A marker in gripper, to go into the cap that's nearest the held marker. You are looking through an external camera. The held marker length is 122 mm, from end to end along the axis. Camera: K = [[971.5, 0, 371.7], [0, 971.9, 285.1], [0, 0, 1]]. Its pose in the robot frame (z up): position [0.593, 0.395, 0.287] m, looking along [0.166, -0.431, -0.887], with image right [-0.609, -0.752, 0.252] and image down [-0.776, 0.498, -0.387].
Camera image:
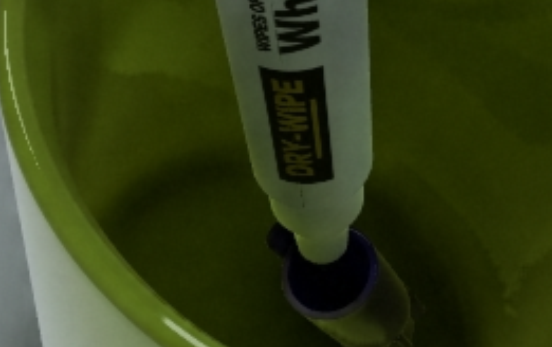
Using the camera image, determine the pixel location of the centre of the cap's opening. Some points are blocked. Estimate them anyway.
(328,270)

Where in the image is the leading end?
(325,266)

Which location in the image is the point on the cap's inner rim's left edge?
(287,273)

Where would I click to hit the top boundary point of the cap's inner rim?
(329,229)

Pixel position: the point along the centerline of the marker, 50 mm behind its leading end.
(297,40)

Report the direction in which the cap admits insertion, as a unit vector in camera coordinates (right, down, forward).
[0.26, 0.28, 0.92]

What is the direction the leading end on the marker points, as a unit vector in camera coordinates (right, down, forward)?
[0.02, 0.46, 0.89]

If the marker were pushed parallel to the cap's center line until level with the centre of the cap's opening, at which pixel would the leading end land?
(330,270)

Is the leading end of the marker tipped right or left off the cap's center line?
Left

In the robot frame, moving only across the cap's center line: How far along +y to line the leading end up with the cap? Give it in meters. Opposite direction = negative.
0.000

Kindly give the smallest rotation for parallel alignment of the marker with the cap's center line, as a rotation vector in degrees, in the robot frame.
[-17, 2, 4]

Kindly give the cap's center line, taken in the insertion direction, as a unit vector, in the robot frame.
[-0.22, -0.45, -0.86]

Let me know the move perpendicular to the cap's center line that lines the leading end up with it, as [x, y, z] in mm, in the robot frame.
[0.2, 0.2, -0.1]

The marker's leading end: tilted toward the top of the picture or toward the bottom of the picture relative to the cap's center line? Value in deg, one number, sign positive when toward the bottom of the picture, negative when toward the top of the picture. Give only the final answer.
10

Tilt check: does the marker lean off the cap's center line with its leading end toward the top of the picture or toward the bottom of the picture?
Down

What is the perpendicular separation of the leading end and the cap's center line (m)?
0.000 m
